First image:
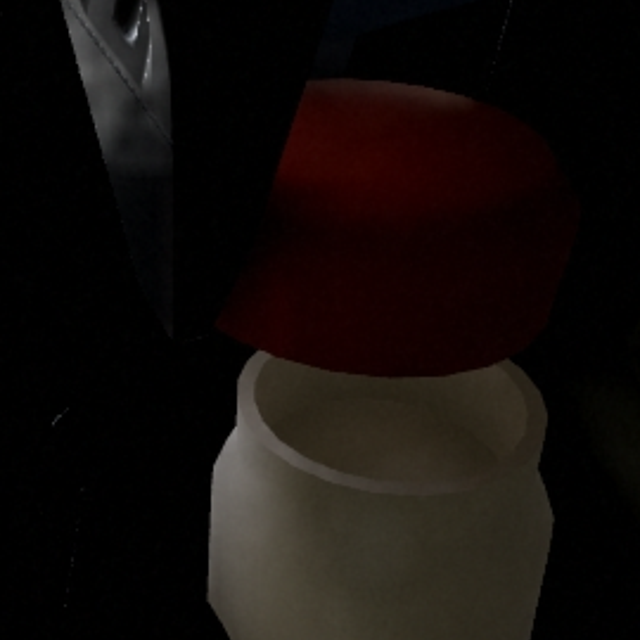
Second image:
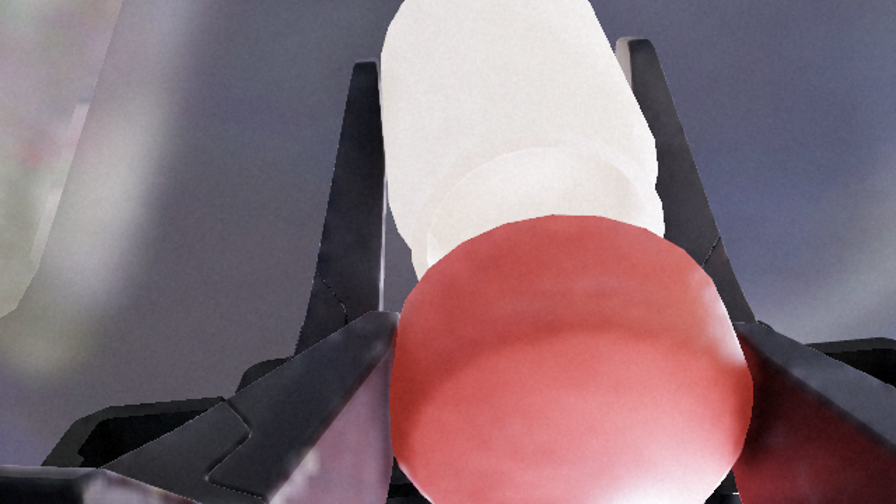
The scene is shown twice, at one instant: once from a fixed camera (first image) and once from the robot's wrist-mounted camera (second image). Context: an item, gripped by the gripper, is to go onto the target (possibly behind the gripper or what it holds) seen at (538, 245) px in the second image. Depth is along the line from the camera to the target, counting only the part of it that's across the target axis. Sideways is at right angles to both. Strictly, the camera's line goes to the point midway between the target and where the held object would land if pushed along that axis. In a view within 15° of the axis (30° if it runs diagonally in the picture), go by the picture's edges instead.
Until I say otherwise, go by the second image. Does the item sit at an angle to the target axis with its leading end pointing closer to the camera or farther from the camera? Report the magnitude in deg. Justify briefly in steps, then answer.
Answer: Leading end at (559, 356)
10 mm back along its center line: (565, 412)
If it were straight, that would be at (573, 414)
The difference has a component of 3.6 px closer to the camera
At about 5.89 px/mm, that's 3.6 / 5.89 = 0.6 mm
Its tail end leans asin(0.6 / 10) = 3° that way, so its leading end points farther from the camera
So: 3° farther
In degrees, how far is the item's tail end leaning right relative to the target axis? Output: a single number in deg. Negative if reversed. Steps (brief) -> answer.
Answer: Leading end at (559, 356)
10 mm back along its center line: (565, 412)
If it were straight, that would be at (573, 414)
The difference has a component of 7.1 px left
At about 8.61 px/mm, that's 7.1 / 8.61 = 0.8 mm
Its tail end leans asin(0.8 / 10) = 5° that way, so its leading end points right
So: -5
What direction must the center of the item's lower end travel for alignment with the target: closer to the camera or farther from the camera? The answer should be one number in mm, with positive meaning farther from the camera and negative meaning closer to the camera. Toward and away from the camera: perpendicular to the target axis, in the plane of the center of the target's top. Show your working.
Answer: The second image: leading end at (559, 356), target at (538, 245)
The first image: leading end at (348, 271), target at (384, 396)
Let g be the gap along the axis, d the offset away from the second image's camera, and s the offset to the right in the second image
s ≈ -0.8 mm
In the second image it looks 14.1 mm out along the axis: 0.6 g + 0.8 d = 14.1
In the first image it looks -5.5 mm across the axis (right is positive): -0.81 d - 0.59 s = -5.5
Solving: g = 13.7 mm, d = 7.4 mm
So: -7.4
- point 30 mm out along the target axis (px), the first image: (412, 164)
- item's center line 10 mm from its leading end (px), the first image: (364, 194)
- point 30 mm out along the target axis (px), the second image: (579, 410)
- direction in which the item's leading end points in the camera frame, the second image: [0.03, -0.56, 0.83]
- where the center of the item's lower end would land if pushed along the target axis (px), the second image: (543, 288)
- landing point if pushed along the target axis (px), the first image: (340, 366)
